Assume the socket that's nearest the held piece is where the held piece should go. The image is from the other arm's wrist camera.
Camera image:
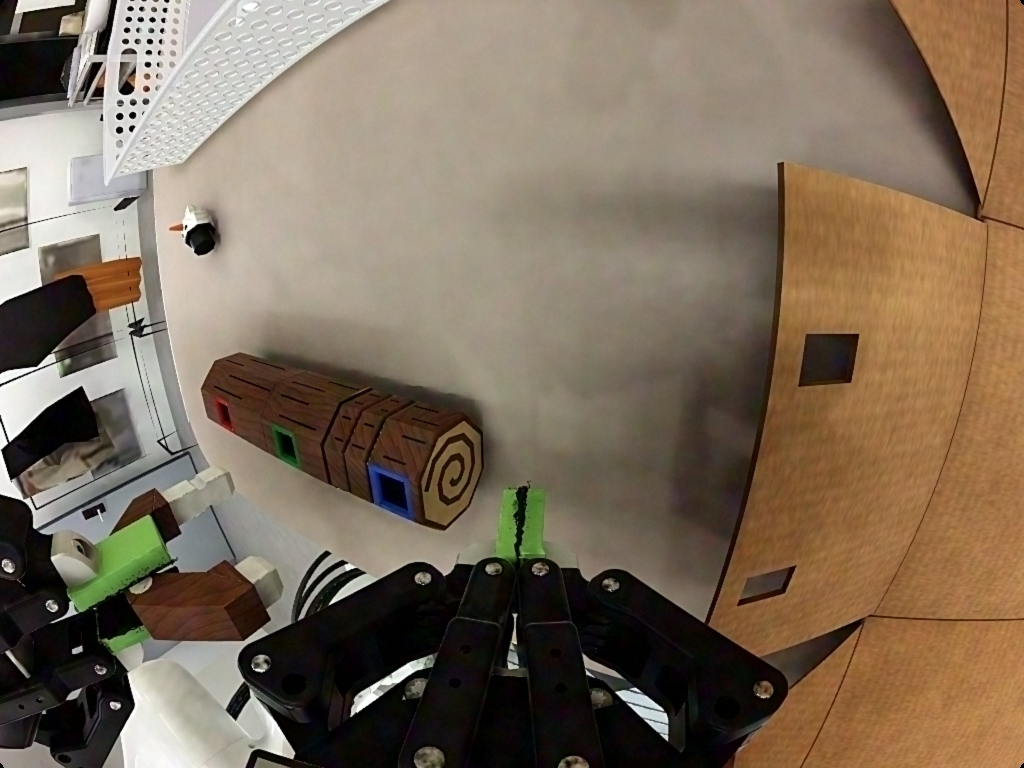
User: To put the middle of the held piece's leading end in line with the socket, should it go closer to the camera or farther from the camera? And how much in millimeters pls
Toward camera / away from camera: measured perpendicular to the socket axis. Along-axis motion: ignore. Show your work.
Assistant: Leading end at [228, 477], socket at [285, 446]
Gap along the axis ≈ 34.2 mm
Pushed straight in, it lands at [284, 448]
Its miss has a component of 1.8 px farther from the camera
Scale that way ≈ 0.86 px/mm
Offset = 1.8 / 0.86 = 2.1 mm
So: Closer, 2.1 mm
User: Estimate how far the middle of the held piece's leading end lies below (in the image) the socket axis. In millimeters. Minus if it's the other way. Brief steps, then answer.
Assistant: Leading end at [228, 477], socket at [285, 446]
Gap along the axis ≈ 34.2 mm
Pushed straight in, it lands at [284, 448]
Its miss has a component of 0.6 px down in the image
Scale that way ≈ 2.03 px/mm
Offset = 0.6 / 2.03 = 0.3 mm
So: 0.3
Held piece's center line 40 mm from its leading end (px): [156, 516]
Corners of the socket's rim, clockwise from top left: [275, 430], [290, 437], [296, 463], [281, 455]
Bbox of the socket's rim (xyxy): [275, 430, 296, 463]
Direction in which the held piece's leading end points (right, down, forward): [0.46, -0.31, 0.83]
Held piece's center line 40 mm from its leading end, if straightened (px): [156, 516]
